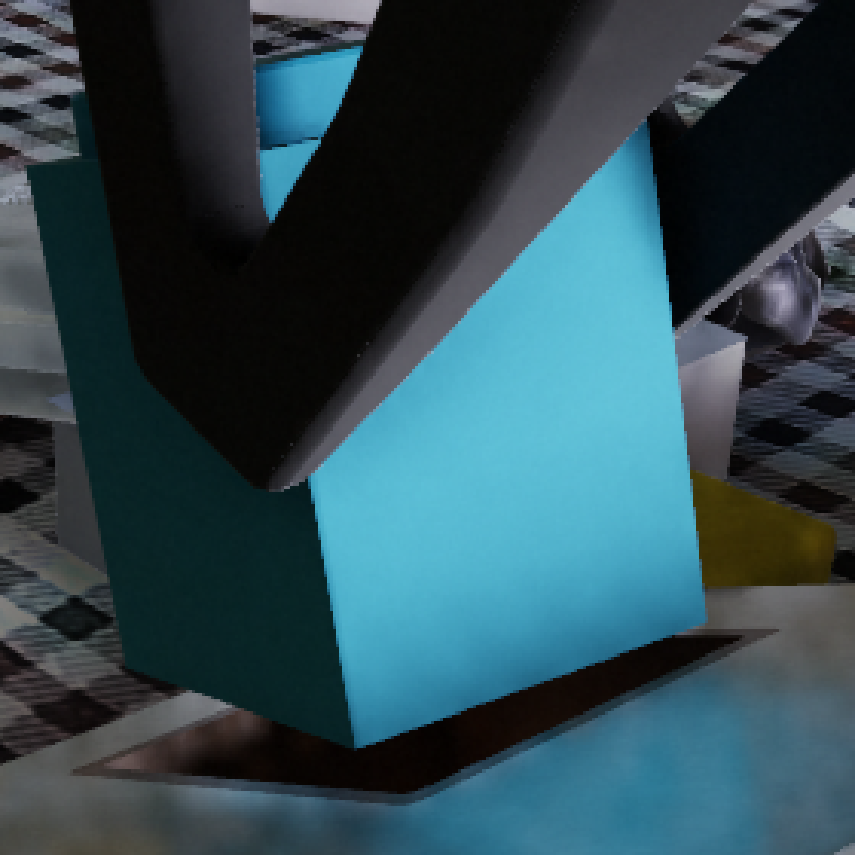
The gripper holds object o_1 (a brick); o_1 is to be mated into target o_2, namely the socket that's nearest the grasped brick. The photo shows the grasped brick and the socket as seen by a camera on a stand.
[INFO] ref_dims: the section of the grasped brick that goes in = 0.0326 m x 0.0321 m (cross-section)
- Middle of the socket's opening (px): (417,702)
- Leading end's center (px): (407,647)
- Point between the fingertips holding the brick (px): (408,365)
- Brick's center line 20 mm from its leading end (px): (370,384)
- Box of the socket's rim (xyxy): [93, 633, 754, 794]
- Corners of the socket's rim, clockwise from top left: (93,768), (422,635), (754,633), (410,794)
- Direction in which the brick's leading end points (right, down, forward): [0.15, 0.95, 0.26]
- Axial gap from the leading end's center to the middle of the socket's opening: 4.2 mm
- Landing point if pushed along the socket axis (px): (419,701)
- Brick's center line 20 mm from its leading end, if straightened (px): (349,385)

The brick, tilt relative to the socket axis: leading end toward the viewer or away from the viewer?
Away

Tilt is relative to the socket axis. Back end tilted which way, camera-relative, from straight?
Toward the camera.

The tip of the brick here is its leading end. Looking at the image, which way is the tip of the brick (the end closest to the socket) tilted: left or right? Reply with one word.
left

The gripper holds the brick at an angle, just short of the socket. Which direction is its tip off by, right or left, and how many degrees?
Left, 4 degrees

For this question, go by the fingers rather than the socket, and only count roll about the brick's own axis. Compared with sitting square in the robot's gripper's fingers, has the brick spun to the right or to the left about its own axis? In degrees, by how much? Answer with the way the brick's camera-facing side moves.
7 degrees left

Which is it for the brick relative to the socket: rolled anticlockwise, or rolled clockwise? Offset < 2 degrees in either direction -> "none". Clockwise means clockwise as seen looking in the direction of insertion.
Clockwise

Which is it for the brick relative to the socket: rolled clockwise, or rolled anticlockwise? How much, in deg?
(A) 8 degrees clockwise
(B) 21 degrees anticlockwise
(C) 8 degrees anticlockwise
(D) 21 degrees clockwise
A
